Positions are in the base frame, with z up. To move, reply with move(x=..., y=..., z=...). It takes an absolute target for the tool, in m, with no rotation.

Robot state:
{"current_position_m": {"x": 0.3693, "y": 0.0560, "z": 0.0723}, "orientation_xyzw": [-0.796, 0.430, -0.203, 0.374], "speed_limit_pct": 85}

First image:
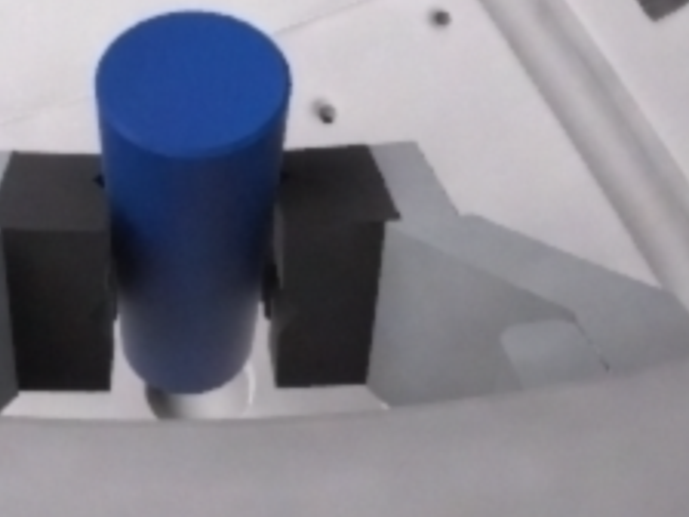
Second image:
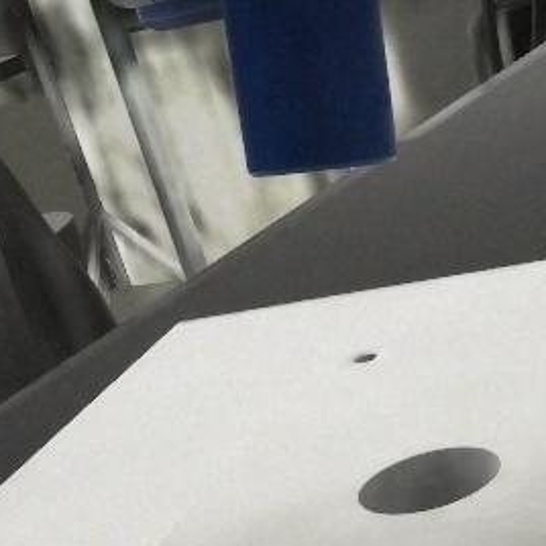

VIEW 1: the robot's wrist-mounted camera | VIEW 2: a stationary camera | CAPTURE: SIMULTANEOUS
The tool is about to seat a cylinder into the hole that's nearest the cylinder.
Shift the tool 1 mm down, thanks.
move(x=0.3693, y=0.0560, z=0.0713)
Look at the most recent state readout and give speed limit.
85%
